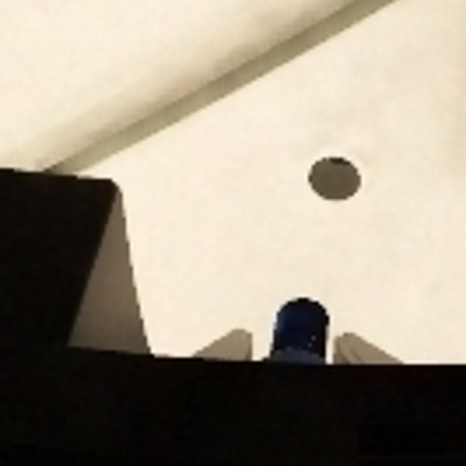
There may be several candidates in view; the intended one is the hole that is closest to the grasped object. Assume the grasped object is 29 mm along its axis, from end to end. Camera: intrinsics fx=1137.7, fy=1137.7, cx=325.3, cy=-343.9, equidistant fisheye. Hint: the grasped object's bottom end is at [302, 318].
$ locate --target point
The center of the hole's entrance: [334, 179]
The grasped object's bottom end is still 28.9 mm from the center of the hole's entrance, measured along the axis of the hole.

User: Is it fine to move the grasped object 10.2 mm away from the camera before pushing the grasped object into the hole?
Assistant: Not yet. That move goes the wrong way. Swing the grasped object's rear end 3° left and 8° away from the camera, pivoting on its leading end. Shift the grasped object 10.2 mm towards the camera. Then slide it straight in.
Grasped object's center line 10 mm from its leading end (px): [298, 349]
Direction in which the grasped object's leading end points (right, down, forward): [0.04, 0.08, 1.00]
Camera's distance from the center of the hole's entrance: 20.3 cm
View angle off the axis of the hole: 29°
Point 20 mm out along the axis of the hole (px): [320, 237]
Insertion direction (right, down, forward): [0.12, -0.04, 0.99]
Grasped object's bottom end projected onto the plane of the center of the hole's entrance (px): [325, 227]
